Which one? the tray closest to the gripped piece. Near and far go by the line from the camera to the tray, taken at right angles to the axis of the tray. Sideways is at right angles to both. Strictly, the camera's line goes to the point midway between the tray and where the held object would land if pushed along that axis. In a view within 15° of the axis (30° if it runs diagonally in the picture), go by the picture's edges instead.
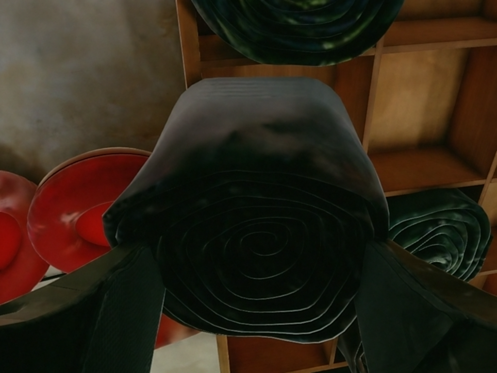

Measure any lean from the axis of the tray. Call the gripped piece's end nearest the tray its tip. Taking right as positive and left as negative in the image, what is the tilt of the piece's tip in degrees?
11°
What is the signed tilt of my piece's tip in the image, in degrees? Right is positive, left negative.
11°
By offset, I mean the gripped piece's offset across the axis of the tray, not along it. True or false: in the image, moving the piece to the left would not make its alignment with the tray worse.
False
